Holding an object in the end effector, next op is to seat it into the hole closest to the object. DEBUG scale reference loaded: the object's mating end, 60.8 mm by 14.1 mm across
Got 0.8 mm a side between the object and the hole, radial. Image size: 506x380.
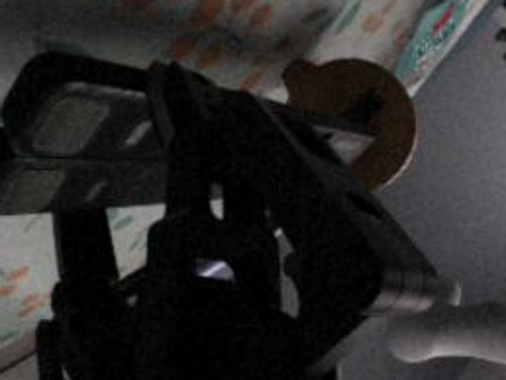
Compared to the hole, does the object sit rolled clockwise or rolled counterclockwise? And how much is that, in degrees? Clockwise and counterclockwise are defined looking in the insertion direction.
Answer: 2 degrees clockwise

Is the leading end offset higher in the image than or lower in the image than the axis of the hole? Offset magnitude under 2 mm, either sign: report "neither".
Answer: lower

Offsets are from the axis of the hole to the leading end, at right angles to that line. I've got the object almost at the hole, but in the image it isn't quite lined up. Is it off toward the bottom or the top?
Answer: bottom

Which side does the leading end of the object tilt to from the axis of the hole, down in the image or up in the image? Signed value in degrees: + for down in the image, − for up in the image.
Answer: 1

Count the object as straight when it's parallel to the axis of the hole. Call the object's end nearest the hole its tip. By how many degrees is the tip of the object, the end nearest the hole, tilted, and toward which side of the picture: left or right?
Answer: 9° to the right

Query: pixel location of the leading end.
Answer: [343, 157]

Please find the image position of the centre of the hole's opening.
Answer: [346, 126]

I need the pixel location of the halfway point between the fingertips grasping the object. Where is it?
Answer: [119, 147]

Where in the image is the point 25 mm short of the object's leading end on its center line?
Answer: [331, 157]

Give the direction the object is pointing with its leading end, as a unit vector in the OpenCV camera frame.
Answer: [0.56, 0.01, 0.83]

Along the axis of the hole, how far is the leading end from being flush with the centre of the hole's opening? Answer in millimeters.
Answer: Hard to tell when looking along the axis: probably 0 to 31 mm. A look from the side would help.

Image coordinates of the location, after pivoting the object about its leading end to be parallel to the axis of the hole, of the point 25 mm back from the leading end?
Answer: [336, 157]

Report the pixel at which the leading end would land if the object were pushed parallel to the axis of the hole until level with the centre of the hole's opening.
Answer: [344, 158]

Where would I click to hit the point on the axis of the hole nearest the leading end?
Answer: [345, 125]
